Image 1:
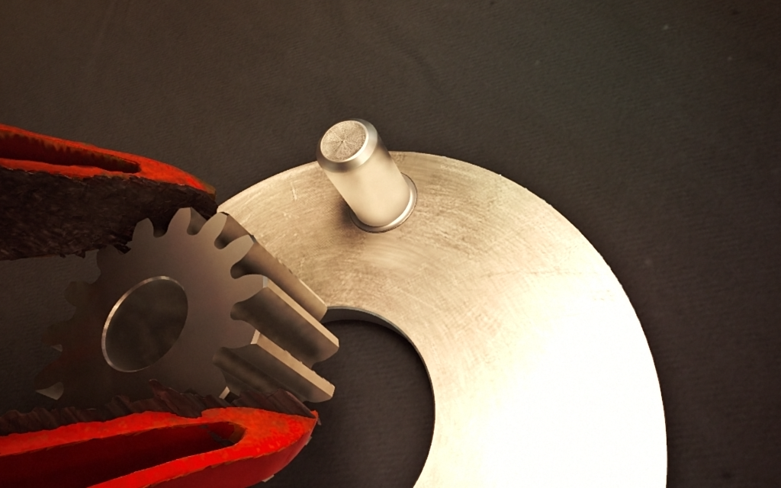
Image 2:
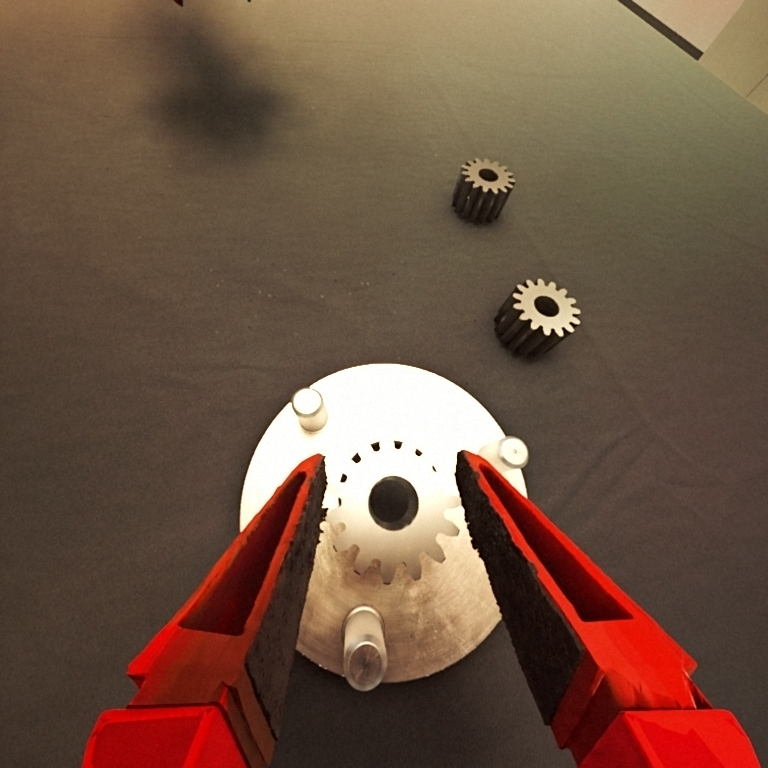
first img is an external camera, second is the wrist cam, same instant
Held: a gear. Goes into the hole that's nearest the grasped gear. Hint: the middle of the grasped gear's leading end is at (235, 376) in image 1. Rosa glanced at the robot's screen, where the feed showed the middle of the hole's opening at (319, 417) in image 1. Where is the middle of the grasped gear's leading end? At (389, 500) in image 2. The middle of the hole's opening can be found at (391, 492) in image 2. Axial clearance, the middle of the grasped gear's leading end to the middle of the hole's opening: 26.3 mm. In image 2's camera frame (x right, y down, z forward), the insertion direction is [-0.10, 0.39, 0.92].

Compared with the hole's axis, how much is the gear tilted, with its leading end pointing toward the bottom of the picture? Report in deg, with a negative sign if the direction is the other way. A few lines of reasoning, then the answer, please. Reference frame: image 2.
Leading end at (389, 500)
20 mm back along its center line: (392, 501)
If it were straight, that would be at (396, 500)
The difference has a component of 1.3 px toward the bottom of the picture
At about 3.35 px/mm, that's 1.3 / 3.35 = 0.4 mm
Its back end leans asin(0.4 / 20) = 1° that way, so its leading end points toward the top of the picture
=> -1

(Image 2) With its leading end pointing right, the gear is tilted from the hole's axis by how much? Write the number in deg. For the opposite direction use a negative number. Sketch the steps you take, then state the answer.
Leading end at (389, 500)
20 mm back along its center line: (392, 501)
If it were straight, that would be at (396, 500)
The difference has a component of 4.1 px left
At about 3.07 px/mm, that's 4.1 / 3.07 = 1.3 mm
Its back end leans asin(1.3 / 20) = 4° that way, so its leading end points right
=> 4

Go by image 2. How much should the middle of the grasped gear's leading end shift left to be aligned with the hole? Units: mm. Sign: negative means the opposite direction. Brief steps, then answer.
Leading end at (389, 500), hole at (391, 492)
Gap along the axis ≈ 26.3 mm
Pushed straight in, it lands at (382, 501)
Its miss has a component of 8.4 px left
Scale that way ≈ 2.08 px/mm
Offset = 8.4 / 2.08 = 4.0 mm
=> -4.0

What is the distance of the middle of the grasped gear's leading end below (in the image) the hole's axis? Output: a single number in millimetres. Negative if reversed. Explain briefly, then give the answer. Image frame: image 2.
Leading end at (389, 500), hole at (391, 492)
Gap along the axis ≈ 26.3 mm
Pushed straight in, it lands at (382, 501)
Its miss has a component of 8.7 px toward the bottom of the picture
Scale that way ≈ 2.26 px/mm
Offset = 8.7 / 2.26 = 3.8 mm
=> 3.8
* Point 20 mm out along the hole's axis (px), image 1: (276, 392)
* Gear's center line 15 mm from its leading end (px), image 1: (185, 347)
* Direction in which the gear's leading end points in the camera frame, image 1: [0.36, 0.49, 0.79]
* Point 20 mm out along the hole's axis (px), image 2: (397, 490)
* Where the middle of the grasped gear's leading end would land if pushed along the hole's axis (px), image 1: (297, 411)

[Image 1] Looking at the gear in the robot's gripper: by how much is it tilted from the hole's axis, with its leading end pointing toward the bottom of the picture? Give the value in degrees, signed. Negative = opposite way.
1
